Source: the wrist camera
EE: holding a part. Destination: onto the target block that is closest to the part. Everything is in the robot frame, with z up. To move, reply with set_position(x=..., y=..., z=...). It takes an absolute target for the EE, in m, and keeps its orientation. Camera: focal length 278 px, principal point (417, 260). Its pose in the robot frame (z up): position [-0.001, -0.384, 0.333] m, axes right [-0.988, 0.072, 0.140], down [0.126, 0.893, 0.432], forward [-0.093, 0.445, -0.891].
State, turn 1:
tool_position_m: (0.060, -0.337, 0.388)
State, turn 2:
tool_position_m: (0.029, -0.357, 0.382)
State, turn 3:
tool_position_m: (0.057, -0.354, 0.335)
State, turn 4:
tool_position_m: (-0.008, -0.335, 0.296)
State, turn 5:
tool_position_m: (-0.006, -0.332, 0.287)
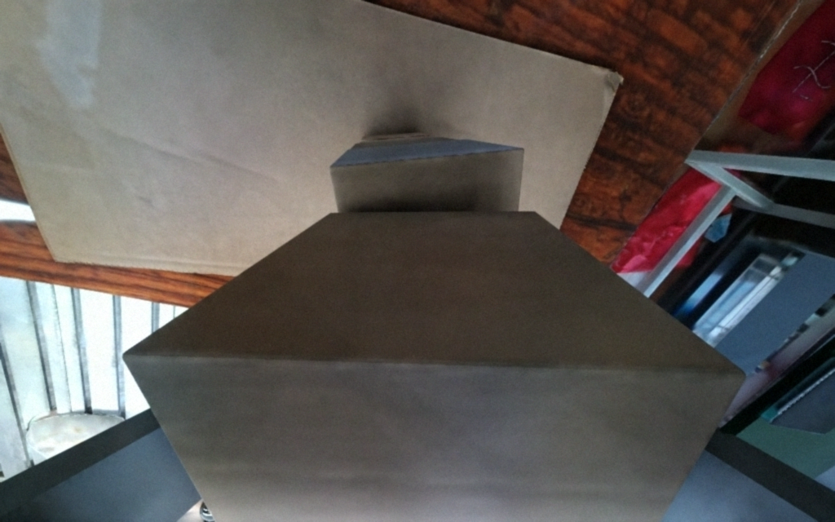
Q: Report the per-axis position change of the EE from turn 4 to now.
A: (0.002, 0.003, -0.009)
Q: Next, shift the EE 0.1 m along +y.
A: set_position(x=-0.006, y=-0.232, z=0.287)
